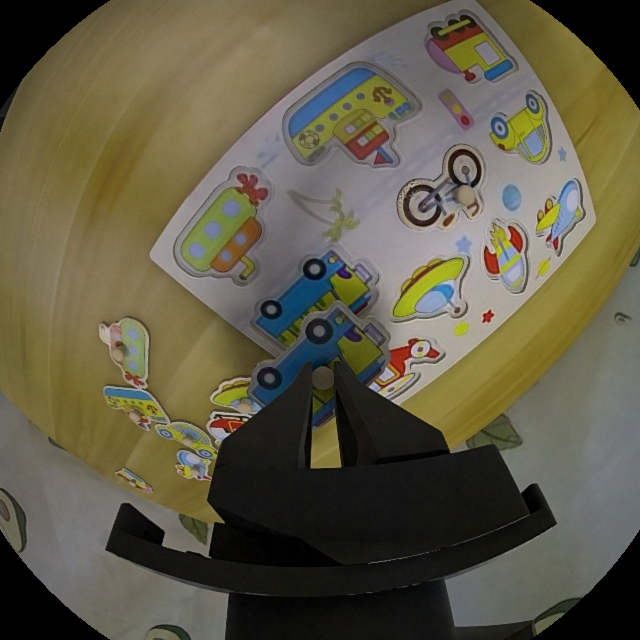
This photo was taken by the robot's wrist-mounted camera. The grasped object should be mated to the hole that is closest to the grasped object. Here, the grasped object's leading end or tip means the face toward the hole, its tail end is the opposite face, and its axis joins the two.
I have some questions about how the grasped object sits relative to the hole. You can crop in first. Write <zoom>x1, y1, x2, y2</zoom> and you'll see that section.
<zoom>140, 150, 440, 450</zoom>
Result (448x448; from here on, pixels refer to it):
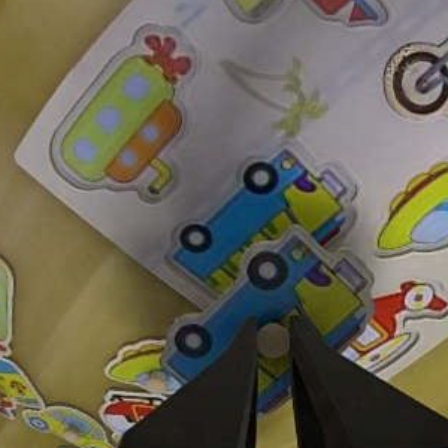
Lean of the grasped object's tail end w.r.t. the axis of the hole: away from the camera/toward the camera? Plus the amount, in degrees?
16 degrees toward
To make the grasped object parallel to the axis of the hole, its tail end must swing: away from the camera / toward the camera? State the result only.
Away
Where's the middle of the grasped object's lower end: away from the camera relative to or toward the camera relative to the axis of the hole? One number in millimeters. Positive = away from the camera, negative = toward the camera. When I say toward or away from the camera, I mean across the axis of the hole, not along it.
+22
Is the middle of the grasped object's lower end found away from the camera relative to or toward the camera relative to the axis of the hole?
Away
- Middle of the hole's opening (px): (263, 232)
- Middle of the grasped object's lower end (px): (270, 326)
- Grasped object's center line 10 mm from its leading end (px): (272, 338)
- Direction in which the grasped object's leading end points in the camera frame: [-0.04, -0.21, 0.98]
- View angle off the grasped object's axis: 23 degrees
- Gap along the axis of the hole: 32 mm
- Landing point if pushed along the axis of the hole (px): (266, 278)
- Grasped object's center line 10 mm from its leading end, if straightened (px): (272, 345)
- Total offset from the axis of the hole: 22 mm
